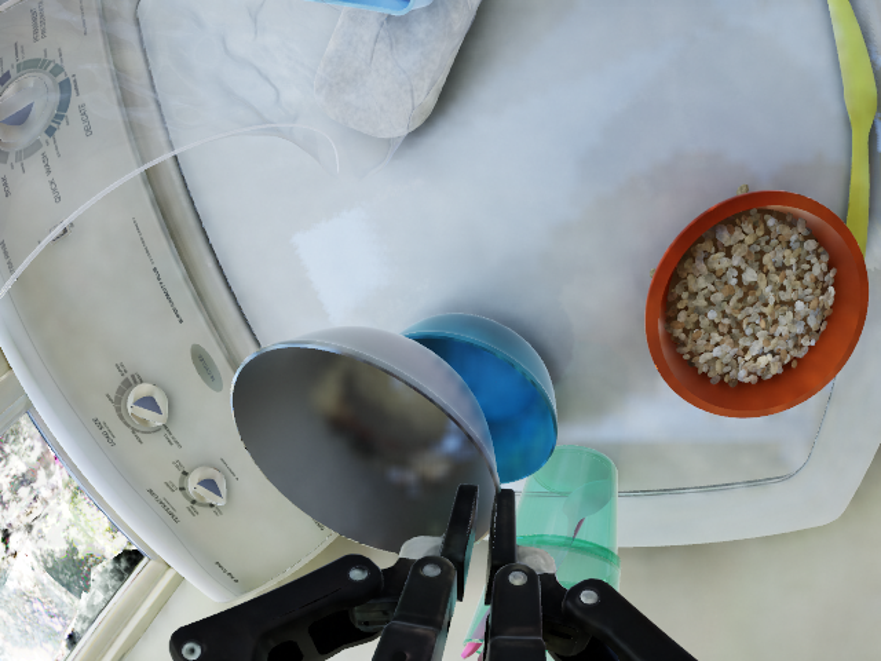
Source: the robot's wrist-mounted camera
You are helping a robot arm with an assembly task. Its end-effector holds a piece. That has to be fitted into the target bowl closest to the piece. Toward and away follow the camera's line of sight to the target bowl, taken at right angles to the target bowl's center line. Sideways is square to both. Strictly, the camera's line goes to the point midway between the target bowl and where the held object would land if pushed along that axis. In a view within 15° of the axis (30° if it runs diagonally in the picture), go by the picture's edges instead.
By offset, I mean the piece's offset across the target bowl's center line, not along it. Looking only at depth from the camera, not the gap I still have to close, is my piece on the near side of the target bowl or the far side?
It's on the near side.
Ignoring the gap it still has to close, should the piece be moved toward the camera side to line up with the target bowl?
No
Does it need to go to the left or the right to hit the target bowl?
right
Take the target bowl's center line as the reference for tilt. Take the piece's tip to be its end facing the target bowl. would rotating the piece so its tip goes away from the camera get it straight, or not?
no
